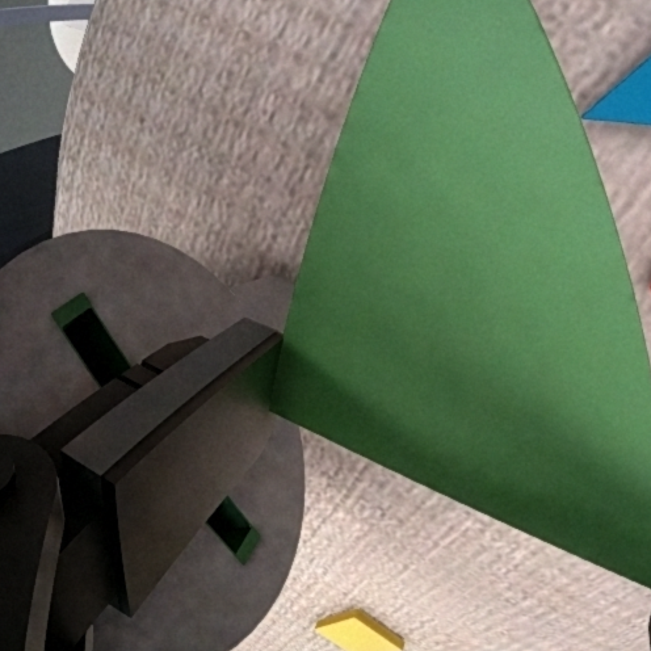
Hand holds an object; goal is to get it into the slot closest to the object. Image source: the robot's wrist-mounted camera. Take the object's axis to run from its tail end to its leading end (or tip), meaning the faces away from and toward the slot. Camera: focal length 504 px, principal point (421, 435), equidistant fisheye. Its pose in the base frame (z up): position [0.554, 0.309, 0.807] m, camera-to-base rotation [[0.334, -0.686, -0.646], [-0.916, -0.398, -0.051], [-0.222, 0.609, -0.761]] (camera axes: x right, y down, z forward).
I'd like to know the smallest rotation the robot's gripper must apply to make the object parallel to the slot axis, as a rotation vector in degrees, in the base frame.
[1, 1, 1]
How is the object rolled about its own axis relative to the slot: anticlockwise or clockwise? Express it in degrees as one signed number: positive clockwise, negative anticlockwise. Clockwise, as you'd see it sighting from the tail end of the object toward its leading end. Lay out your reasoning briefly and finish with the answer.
Across its leading end, its midline runs from (270, 389) to (281, 408)
Matched to the slot, that would run from (270, 389) to (281, 407)
So it's rolled about 2° clockwise
=> 2
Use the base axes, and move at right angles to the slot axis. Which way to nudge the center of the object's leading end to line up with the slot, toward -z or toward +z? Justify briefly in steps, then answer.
Move toward the bottom of the picture ≈ -0.2 mm, along [-0.65, -0.66, 0.38]
Move away from the viewer ≈ 2.9 mm, along [-0.27, -0.27, -0.92]
z: -0.2 × 0.38 + 2.9 × -0.92 = -2.7 mm
=> -z
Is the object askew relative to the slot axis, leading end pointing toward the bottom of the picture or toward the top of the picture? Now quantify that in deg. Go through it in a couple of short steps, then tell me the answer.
Leading end at (275, 398)
50 mm back along its center line: (625, 303)
If it were straight, that would be at (622, 293)
The difference has a component of 9.9 px toward the bottom of the picture
At about 8.94 px/mm, that's 9.9 / 8.94 = 1.1 mm
Its tail end leans asin(1.1 / 50) = 1° that way, so its leading end points toward the top of the picture
=> Up, 1 deg
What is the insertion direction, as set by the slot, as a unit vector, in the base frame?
[-0.71, 0.70, 0.00]
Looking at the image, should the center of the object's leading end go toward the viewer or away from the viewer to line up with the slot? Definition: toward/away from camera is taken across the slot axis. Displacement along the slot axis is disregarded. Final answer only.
Away
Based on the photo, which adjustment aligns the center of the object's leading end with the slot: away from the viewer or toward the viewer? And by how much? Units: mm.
Away, 2.9 mm
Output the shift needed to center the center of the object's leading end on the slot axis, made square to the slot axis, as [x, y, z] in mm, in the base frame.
[-0.6, -0.6, -2.7]
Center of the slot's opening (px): (161, 438)
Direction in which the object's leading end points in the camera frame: [-0.89, 0.18, 0.42]
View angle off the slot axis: 36 deg
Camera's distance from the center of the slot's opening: 10.3 cm
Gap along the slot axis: 34.3 mm
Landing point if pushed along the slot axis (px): (150, 444)
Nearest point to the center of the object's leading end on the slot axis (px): (286, 393)
